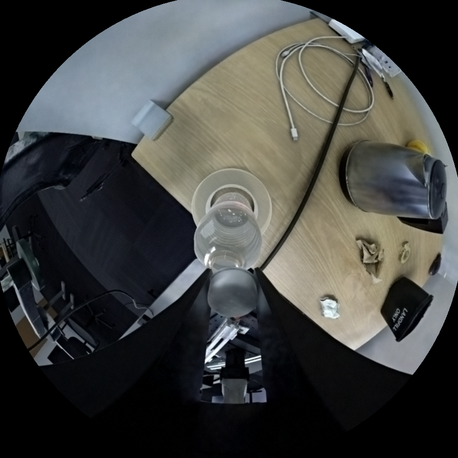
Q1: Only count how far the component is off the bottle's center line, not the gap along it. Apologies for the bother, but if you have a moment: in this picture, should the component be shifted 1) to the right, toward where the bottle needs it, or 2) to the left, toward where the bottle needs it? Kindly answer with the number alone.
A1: 2
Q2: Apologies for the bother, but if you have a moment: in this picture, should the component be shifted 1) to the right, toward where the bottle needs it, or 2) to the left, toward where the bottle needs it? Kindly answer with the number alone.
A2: 2
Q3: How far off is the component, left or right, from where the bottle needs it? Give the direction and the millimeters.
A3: 6.2 mm right
